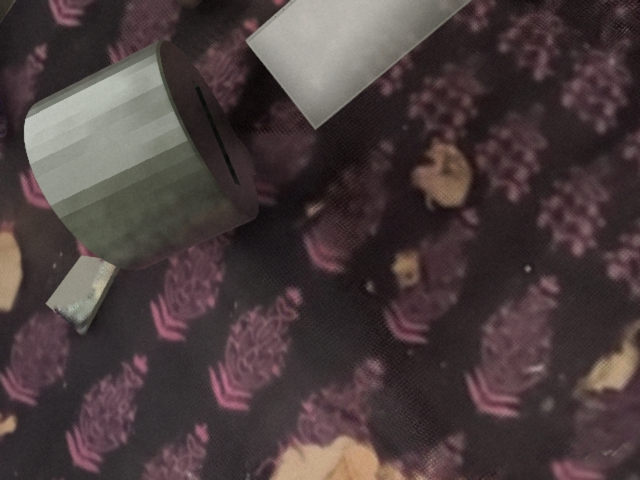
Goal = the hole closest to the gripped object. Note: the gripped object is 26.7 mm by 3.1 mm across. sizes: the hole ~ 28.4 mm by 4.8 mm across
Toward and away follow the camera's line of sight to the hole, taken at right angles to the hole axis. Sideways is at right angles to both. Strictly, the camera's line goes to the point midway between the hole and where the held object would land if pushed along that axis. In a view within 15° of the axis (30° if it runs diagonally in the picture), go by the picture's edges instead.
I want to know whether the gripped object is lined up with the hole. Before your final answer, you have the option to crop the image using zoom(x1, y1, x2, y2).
zoom(90, 0, 460, 370)
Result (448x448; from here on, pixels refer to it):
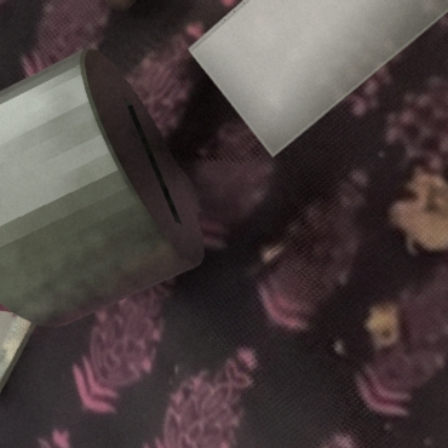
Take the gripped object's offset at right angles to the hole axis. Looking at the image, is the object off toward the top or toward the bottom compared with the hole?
It's off toward the top of the image.
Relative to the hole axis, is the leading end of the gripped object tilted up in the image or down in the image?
Down
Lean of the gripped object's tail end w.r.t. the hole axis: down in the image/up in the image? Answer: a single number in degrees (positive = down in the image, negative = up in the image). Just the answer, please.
-14
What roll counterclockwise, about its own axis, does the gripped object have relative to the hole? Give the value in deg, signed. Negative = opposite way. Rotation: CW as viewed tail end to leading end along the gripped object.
13
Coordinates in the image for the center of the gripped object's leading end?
(231, 105)
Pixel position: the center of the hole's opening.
(153, 161)
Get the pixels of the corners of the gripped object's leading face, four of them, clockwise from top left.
(187, 48), (272, 157), (272, 158), (190, 52)
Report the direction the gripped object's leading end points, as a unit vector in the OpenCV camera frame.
[-0.78, 0.62, 0.10]
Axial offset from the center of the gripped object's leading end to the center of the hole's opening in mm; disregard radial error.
20 mm
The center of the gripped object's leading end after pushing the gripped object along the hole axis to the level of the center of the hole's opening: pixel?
(146, 146)
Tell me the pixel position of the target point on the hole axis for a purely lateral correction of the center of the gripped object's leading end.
(238, 120)
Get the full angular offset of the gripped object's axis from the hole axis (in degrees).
15 deg
